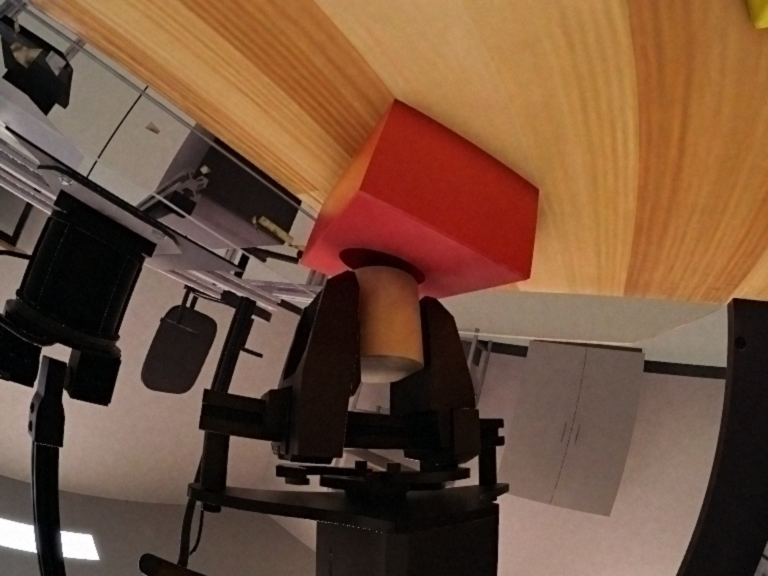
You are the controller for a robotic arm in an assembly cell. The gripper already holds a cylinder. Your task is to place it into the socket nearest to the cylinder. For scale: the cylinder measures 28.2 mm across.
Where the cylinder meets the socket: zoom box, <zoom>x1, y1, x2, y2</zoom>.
<zoom>260, 210, 490, 440</zoom>
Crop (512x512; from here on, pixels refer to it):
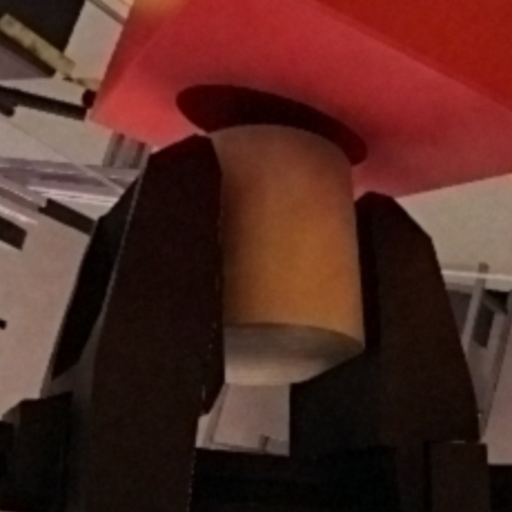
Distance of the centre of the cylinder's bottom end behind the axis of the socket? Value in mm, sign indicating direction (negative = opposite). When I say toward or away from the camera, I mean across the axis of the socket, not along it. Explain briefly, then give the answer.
Leading end at (260, 174), socket at (270, 130)
Gap along the axis ≈ 6.7 mm
Pushed straight in, it lands at (272, 135)
Its miss has a component of 4.3 px away from the viewer
Scale that way ≈ 2.0 px/mm
Offset = 4.3 / 2.0 = 2.2 mm
Answer: 2.2
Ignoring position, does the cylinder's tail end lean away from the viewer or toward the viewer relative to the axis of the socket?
Toward
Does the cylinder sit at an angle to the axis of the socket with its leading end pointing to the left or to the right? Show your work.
Leading end at (260, 174)
20 mm back along its center line: (261, 295)
If it were straight, that would be at (223, 298)
The difference has a component of 34.9 px to the right
At about 6.87 px/mm, that's 34.9 / 6.87 = 5.1 mm
Its tail end leans asin(5.1 / 20) = 15° that way, so its leading end points to the left
Answer: Left
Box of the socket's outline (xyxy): [175, 84, 367, 168]
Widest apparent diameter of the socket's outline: 199 px
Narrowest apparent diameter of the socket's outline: 63 px
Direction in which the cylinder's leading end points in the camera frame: [-0.02, -0.85, 0.52]
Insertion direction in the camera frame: [0.27, -0.93, 0.26]
